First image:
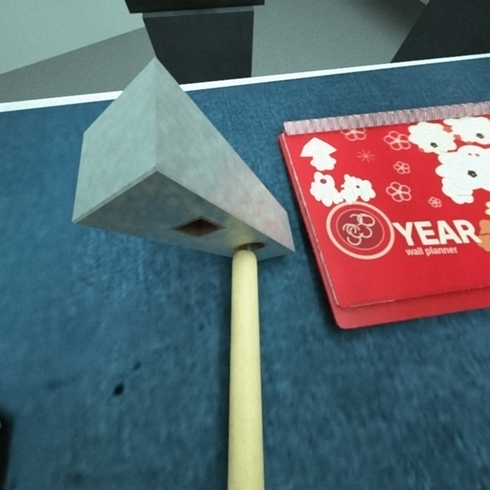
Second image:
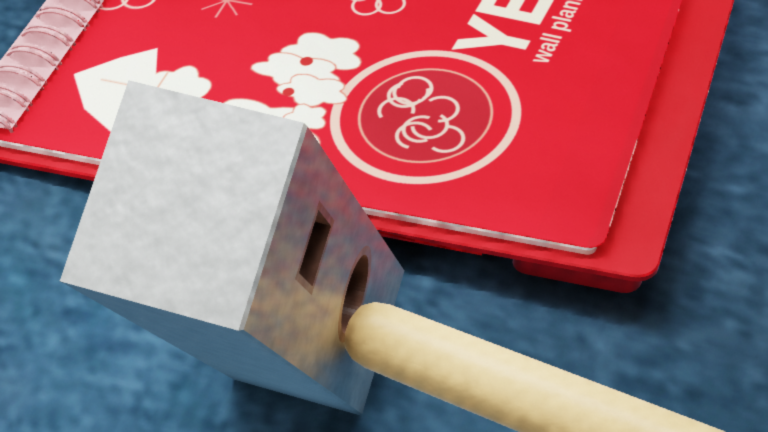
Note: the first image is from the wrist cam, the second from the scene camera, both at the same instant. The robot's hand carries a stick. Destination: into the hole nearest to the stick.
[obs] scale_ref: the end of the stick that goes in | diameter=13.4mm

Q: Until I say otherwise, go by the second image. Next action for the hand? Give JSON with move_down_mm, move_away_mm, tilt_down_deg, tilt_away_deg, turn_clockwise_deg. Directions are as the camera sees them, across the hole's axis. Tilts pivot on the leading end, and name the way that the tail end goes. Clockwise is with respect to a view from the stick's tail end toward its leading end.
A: {"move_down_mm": -6.1, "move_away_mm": -2.5, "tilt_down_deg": -6, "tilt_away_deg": 4, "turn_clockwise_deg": 0}
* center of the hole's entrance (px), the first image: [250, 247]
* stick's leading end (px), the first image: [244, 250]
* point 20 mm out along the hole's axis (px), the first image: [256, 285]
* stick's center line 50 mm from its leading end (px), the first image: [245, 351]
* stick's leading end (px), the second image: [349, 325]
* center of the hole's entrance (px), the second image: [355, 294]
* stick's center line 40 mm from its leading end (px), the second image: [541, 401]
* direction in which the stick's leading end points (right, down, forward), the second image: [-0.90, -0.33, 0.29]
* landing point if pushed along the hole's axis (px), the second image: [349, 325]
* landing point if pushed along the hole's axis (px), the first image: [244, 250]
